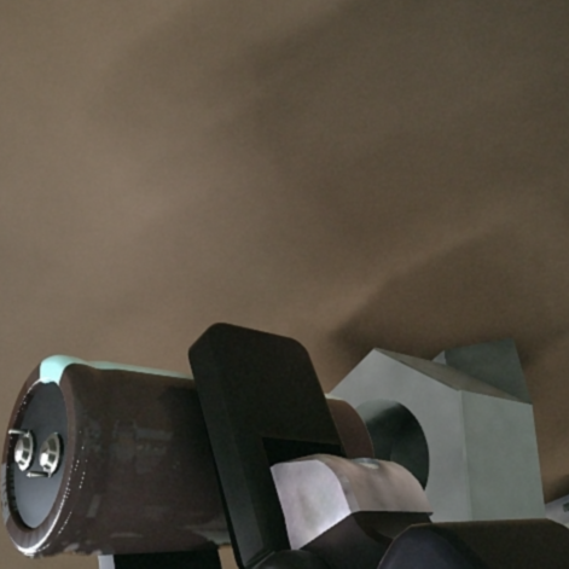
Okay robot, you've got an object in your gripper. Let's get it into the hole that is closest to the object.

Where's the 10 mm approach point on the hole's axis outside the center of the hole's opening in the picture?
(350, 457)
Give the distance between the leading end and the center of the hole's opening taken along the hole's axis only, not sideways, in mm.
32 mm
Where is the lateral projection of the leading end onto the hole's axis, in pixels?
(280, 451)
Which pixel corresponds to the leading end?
(322, 466)
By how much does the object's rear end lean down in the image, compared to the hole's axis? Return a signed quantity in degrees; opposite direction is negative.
1
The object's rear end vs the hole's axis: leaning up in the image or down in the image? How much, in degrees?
Down, 1 degree
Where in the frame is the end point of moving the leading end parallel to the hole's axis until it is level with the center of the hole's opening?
(421, 473)
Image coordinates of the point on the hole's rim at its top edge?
(380, 397)
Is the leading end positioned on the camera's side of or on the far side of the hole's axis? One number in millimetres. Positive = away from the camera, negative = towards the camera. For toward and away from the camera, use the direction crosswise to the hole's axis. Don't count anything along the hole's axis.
-13
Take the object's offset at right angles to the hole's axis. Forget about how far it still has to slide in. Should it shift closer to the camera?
No
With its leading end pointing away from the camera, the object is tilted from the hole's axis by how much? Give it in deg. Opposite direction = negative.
1
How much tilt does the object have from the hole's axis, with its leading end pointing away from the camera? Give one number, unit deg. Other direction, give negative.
1
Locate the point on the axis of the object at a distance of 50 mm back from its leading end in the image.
(98, 455)
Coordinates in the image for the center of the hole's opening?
(378, 460)
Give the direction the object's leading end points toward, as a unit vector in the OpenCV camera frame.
[0.76, 0.21, 0.61]
